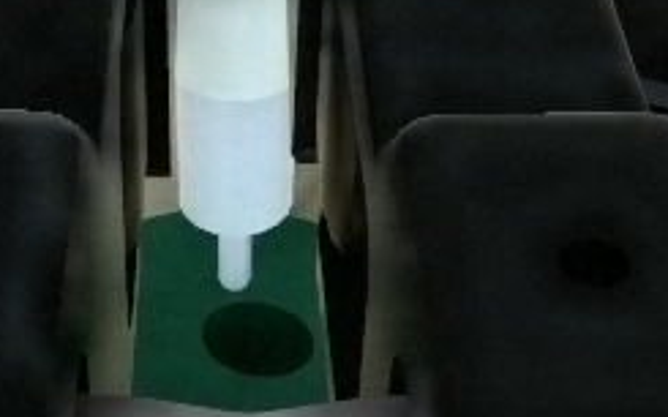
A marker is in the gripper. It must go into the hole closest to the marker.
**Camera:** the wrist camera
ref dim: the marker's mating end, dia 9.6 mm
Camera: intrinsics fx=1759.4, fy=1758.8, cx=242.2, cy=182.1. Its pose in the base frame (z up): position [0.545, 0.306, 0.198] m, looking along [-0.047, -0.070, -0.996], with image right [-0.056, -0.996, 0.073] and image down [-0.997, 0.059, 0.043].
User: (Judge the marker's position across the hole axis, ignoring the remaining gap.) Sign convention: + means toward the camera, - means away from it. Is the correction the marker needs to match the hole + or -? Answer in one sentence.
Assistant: The correction is +.

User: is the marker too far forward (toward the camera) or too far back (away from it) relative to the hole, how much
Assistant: too far back, 1.3 mm

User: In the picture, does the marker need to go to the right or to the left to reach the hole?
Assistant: It needs to go to the right.

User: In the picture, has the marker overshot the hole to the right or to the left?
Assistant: It has overshot to the left.

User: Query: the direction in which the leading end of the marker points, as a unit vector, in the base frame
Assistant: [-0.79, 0.01, -0.61]

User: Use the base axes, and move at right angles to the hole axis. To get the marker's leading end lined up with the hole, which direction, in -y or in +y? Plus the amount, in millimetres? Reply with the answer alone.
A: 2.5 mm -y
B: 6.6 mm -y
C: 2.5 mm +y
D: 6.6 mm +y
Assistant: A

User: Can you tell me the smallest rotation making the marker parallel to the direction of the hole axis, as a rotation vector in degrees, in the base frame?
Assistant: [5, 4, -6]

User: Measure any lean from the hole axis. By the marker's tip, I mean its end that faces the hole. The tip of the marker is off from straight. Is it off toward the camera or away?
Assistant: away

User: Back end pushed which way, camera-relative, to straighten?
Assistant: Away from the camera.

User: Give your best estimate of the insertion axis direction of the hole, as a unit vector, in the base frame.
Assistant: [-0.82, 0.14, -0.55]

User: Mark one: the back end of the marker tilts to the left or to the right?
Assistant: left

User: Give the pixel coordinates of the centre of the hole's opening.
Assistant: x=257, y=338

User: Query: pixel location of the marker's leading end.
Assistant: x=234, y=287

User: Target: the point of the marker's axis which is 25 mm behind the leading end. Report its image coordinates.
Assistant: x=236, y=60

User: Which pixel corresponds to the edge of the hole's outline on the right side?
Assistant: x=314, y=348

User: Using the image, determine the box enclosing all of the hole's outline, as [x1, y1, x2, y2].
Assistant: [201, 301, 314, 377]

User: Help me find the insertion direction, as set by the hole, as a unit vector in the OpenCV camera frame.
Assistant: [-0.13, 0.81, 0.58]

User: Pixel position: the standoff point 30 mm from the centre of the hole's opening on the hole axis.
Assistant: x=310, y=54

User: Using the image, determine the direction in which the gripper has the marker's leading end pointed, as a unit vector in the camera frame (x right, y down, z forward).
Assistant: [-0.01, 0.76, 0.65]

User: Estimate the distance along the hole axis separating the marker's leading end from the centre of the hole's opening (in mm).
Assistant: 4.3 mm

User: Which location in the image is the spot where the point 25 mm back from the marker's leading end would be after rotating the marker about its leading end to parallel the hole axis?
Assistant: x=275, y=48

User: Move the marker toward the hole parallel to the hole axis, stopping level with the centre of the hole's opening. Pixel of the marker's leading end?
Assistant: x=228, y=323

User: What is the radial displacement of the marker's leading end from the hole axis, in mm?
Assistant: 3.1 mm
